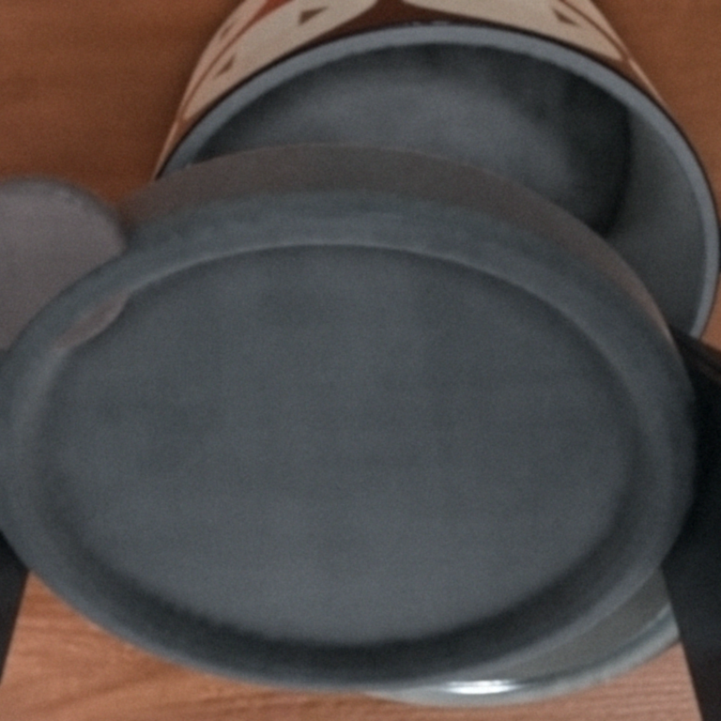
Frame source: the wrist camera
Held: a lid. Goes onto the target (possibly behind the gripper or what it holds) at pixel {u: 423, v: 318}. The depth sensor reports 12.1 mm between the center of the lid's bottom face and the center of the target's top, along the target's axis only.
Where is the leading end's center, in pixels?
(340, 444)
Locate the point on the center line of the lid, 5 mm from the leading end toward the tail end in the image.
(338, 480)
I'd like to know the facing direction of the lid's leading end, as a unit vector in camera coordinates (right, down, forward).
[0.01, -0.64, 0.77]
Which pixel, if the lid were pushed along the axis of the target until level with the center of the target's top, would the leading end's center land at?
(341, 367)
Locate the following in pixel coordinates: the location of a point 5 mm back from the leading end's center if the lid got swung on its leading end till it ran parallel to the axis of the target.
(339, 480)
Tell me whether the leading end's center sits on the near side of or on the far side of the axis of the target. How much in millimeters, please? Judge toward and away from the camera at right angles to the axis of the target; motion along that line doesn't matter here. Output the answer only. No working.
far side, 7 mm
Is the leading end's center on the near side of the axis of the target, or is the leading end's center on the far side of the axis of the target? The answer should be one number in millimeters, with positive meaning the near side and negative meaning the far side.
-7
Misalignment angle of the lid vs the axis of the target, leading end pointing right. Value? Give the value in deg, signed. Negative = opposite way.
1
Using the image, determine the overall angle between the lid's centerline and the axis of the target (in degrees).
1°
